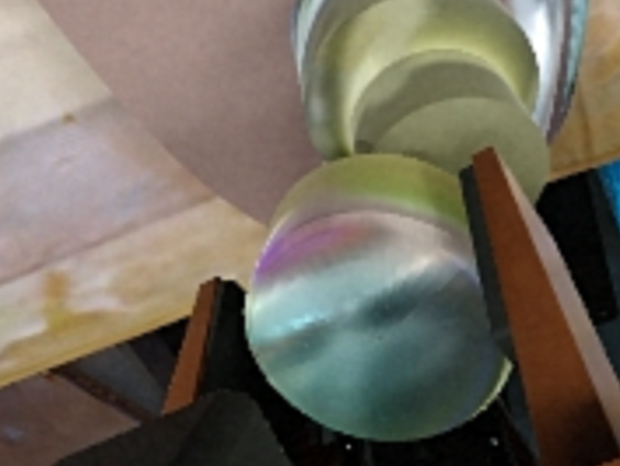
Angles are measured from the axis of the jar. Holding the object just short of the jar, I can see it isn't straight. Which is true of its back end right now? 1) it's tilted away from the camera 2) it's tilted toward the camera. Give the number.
2
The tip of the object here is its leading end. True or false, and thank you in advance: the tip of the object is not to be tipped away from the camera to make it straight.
True
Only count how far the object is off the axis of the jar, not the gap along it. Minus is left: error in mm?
-18.3 mm
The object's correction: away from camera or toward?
Toward the camera.
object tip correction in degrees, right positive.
-10
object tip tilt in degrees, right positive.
10
